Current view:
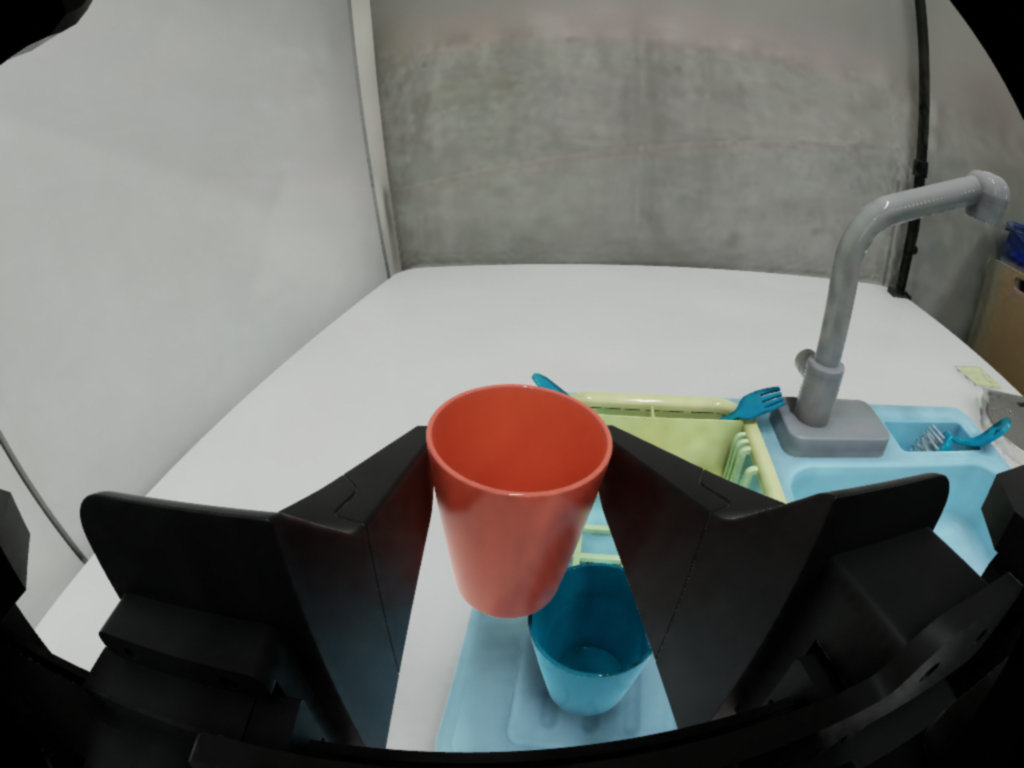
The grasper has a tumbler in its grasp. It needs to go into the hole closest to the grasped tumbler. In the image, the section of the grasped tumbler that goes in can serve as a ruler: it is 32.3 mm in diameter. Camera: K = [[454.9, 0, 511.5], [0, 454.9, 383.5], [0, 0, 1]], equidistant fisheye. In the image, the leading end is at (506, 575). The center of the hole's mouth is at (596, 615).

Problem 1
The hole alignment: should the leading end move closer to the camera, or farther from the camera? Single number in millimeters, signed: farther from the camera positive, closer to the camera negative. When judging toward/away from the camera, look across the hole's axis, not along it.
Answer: -9
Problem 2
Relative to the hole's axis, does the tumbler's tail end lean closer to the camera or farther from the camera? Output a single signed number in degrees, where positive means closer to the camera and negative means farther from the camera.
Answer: -1
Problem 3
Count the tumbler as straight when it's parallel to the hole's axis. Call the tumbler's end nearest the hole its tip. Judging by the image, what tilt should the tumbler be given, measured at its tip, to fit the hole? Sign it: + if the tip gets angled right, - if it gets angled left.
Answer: 8°
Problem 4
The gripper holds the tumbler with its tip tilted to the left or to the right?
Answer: The tip is tilted to the left.
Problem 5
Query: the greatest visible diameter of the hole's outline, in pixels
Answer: 128
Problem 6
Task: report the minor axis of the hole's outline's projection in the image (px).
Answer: 106
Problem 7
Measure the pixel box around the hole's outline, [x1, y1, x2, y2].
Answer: [532, 565, 660, 671]
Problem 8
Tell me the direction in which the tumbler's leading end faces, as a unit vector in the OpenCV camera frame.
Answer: [-0.06, 0.86, 0.50]
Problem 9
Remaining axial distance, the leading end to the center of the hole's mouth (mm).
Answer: 10 mm
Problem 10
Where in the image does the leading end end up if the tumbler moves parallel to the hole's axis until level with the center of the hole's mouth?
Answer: (509, 593)
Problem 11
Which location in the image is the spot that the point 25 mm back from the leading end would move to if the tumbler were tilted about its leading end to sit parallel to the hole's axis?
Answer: (498, 519)
